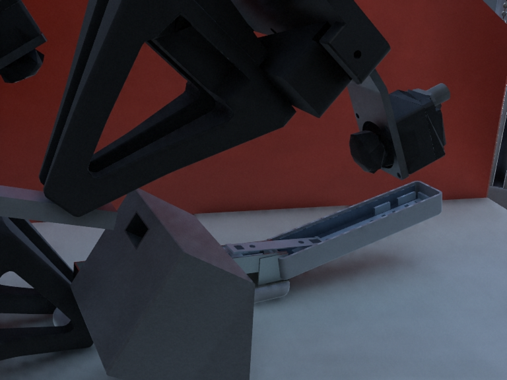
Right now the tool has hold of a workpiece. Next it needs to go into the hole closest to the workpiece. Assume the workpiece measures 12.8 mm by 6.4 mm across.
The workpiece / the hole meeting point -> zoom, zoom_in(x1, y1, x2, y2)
zoom_in(0, 60, 250, 310)
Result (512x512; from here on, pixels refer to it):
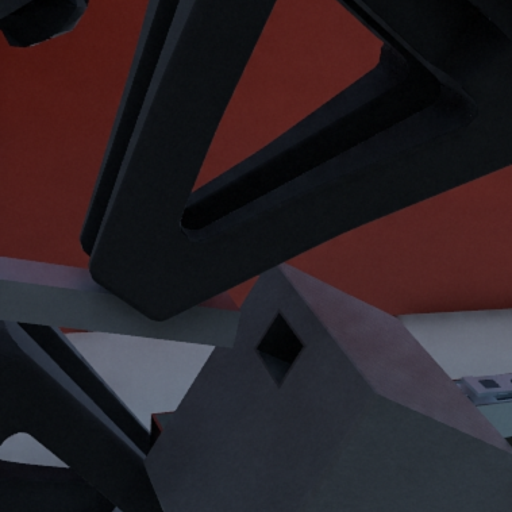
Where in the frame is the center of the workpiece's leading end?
(228, 317)
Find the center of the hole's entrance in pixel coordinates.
(279, 347)
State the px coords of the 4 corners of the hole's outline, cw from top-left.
(279, 312), (303, 346), (279, 384), (256, 349)
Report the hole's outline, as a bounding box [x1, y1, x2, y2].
[256, 312, 303, 384]
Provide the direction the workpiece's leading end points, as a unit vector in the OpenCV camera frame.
[0.88, 0.15, 0.45]
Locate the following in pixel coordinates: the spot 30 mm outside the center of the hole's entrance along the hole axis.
(127, 280)
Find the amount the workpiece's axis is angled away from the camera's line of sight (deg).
75 degrees
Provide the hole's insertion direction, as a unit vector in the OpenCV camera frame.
[0.72, 0.40, 0.57]
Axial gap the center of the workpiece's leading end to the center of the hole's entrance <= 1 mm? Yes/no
no
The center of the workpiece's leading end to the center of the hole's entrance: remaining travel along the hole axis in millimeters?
12 mm
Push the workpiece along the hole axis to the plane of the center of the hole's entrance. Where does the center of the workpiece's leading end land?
(287, 343)
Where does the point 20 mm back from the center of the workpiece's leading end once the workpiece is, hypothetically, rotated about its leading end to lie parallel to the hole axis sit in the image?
(123, 270)
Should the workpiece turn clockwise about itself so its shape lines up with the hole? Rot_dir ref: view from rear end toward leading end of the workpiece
yes
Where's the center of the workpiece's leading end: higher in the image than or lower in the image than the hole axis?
higher
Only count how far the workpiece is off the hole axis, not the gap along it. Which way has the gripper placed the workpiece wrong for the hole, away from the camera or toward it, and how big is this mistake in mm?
Toward the camera, 2 mm.
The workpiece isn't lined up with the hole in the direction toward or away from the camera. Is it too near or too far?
Too near
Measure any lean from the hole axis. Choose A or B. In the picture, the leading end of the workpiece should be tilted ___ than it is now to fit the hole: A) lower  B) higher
A
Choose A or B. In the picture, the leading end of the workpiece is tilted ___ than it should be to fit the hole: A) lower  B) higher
B
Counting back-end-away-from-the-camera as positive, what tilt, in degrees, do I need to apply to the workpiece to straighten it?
-9 degrees
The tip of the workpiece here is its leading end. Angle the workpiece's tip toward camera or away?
away
